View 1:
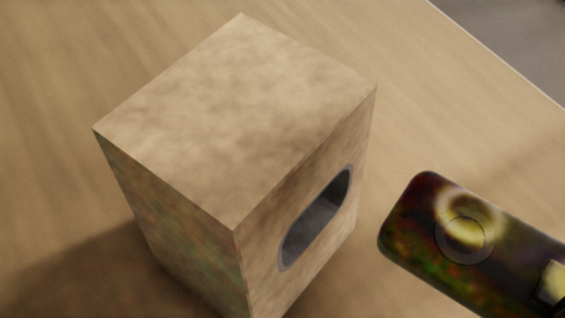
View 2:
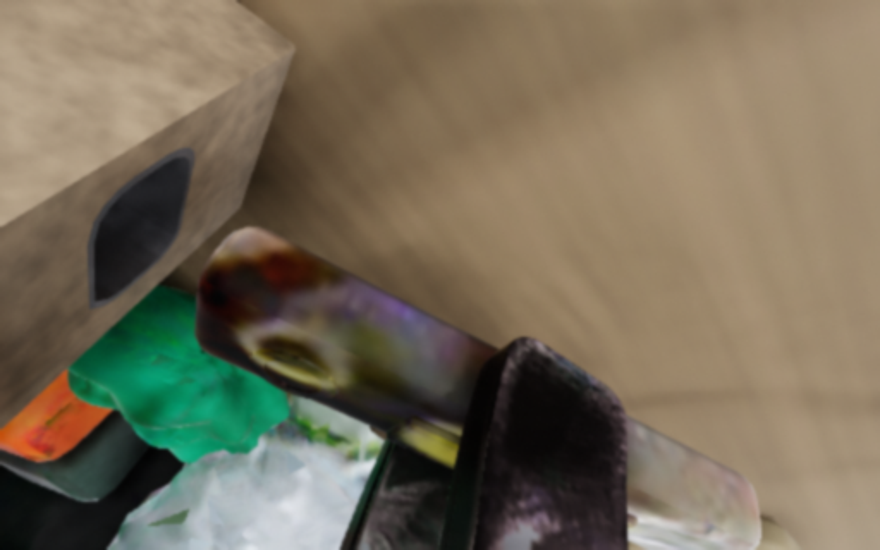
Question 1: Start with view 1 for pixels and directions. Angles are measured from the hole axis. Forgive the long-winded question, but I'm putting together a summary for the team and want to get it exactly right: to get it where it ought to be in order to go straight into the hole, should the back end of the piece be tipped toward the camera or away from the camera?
Toward
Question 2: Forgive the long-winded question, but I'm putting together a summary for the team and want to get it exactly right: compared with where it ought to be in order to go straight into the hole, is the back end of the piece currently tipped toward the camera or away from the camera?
Away
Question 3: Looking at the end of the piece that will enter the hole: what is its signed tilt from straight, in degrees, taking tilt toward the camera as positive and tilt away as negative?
6°
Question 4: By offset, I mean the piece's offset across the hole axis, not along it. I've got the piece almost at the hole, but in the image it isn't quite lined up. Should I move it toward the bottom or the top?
bottom
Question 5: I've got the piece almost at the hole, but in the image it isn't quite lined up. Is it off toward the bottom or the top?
top
